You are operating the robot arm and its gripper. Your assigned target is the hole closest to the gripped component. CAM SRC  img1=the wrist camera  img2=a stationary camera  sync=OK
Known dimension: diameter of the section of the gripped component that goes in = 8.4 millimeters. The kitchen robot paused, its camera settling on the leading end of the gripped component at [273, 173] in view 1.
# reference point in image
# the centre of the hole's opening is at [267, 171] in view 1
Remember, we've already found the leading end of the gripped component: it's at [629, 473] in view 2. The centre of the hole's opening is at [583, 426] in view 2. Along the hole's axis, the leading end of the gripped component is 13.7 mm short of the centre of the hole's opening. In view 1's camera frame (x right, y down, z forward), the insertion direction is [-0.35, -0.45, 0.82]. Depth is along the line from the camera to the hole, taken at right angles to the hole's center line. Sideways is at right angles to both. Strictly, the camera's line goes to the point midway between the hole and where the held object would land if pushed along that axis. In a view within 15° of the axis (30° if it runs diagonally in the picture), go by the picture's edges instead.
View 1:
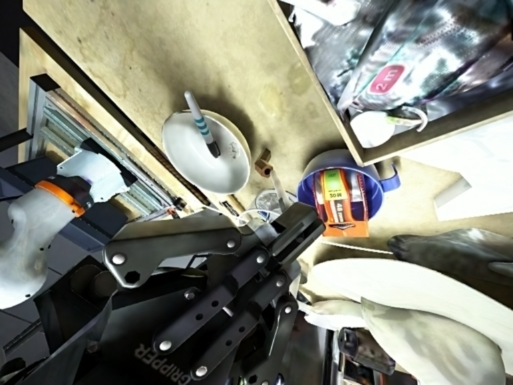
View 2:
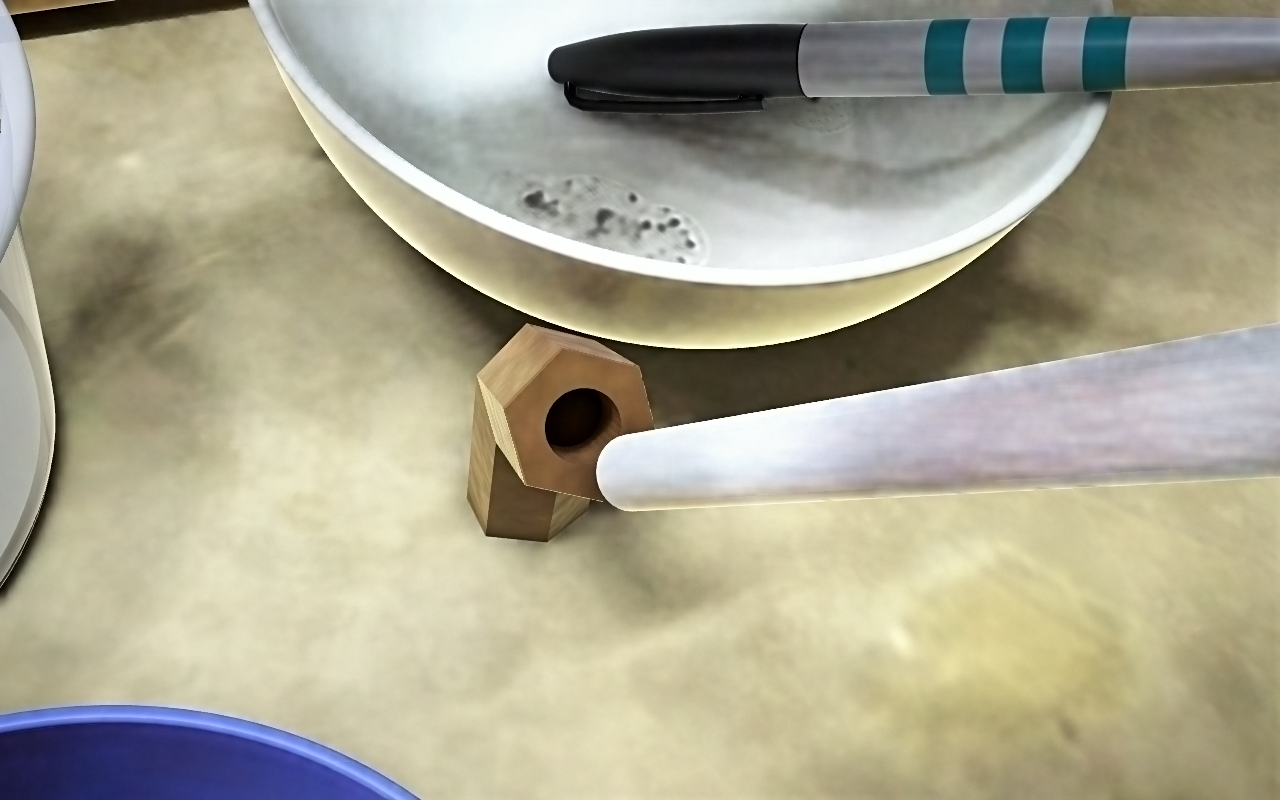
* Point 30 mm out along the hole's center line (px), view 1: [277, 180]
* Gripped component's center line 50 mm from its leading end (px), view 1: [278, 186]
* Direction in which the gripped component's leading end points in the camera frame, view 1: [-0.03, -0.37, 0.93]
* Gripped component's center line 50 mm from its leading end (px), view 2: [919, 439]
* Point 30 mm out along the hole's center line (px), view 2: [644, 483]
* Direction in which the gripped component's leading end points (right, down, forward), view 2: [-0.45, 0.10, 0.89]
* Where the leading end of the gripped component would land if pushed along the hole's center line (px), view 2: [602, 448]
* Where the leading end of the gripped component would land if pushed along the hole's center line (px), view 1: [268, 169]
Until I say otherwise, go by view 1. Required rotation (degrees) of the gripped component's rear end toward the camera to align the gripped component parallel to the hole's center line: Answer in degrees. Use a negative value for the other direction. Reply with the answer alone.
-18
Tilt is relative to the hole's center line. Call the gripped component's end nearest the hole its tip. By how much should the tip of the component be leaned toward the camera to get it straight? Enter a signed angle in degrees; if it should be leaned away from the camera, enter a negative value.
18°
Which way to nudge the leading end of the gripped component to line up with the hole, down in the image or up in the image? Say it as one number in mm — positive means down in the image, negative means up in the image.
+3
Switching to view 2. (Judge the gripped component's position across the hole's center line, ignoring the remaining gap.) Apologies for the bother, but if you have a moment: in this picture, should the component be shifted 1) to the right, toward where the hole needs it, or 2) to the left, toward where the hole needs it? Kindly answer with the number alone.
2
